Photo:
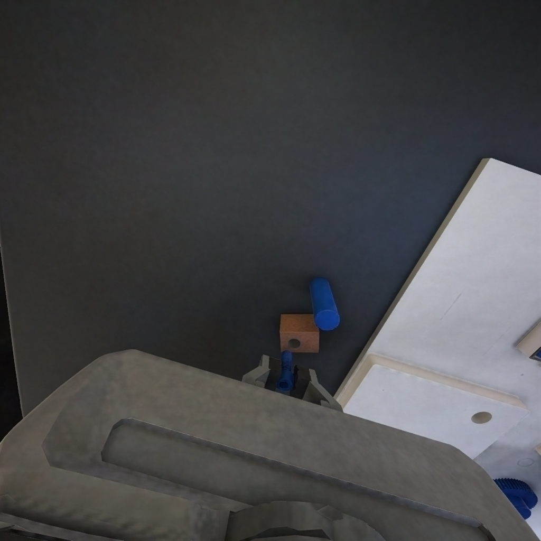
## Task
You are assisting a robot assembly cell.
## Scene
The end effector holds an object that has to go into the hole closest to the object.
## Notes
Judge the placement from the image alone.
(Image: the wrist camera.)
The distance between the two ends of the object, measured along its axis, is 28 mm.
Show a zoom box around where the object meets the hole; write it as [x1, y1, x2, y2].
[230, 300, 330, 400]
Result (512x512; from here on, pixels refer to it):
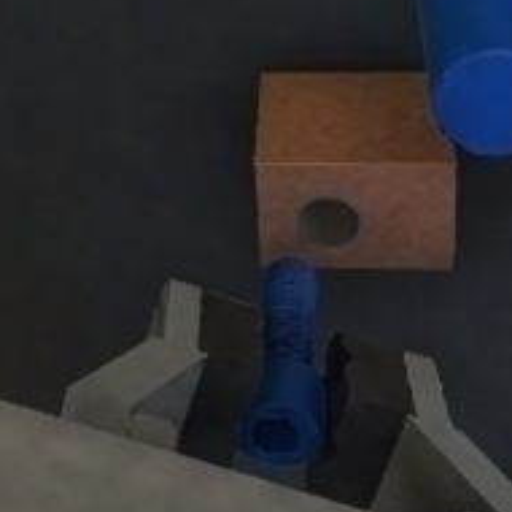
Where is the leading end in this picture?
(291, 276)
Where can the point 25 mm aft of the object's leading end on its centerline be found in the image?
(282, 416)
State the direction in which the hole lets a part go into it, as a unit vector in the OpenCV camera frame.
[0.09, -0.40, 0.91]
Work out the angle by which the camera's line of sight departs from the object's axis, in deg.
48°
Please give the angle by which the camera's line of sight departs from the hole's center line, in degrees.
41°
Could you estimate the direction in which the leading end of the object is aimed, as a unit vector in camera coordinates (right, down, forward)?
[0.11, -0.46, 0.88]
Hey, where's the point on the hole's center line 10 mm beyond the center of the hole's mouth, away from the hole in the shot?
(328, 268)
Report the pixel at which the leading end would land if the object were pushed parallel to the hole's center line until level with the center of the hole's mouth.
(292, 245)
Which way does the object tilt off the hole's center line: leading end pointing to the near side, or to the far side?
near side
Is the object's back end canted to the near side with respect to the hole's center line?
no
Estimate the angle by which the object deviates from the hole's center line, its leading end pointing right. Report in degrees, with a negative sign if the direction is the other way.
2
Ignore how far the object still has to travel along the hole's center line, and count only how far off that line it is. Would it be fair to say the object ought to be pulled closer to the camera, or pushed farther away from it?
pulled
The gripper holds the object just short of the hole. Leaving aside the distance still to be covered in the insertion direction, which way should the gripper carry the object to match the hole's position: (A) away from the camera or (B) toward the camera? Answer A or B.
B
